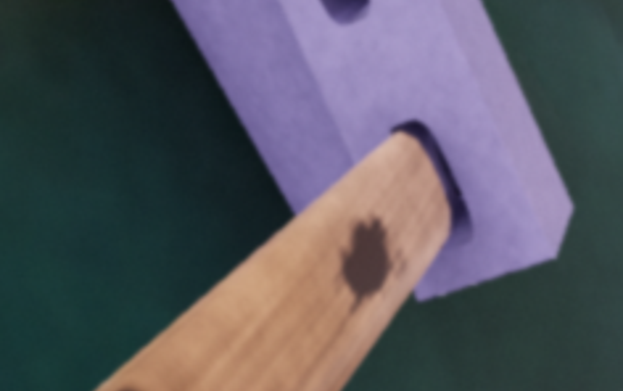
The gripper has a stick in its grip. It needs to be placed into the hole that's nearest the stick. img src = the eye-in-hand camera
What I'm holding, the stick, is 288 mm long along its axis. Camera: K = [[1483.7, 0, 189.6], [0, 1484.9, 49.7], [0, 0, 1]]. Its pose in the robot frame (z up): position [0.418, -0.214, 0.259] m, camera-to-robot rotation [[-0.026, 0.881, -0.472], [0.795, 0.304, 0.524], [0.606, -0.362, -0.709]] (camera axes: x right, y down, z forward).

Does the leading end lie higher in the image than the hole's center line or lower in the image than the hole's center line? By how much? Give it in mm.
6.0 mm higher
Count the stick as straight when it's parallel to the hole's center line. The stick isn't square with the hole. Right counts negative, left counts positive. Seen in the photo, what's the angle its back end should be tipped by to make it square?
-8°
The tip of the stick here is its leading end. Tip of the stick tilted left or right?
Right
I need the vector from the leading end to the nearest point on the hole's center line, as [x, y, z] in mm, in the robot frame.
[4.0, 1.3, -4.8]
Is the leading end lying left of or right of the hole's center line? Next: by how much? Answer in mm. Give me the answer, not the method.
2.0 mm right
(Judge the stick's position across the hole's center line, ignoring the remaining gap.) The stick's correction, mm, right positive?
-2.0 mm
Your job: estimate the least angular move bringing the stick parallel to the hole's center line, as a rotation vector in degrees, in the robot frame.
[-7, -6, 1]
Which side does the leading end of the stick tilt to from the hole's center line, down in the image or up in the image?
up
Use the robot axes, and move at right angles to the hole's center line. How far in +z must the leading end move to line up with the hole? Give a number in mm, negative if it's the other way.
-4.8
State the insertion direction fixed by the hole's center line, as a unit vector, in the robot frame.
[-0.64, 0.68, -0.35]
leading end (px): (432, 173)
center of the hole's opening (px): (430, 185)
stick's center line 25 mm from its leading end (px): (384, 225)
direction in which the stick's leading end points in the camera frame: [0.47, -0.30, 0.83]
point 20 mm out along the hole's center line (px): (409, 219)
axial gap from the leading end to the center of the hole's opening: 10.1 mm
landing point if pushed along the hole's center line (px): (442, 157)
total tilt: 9 degrees
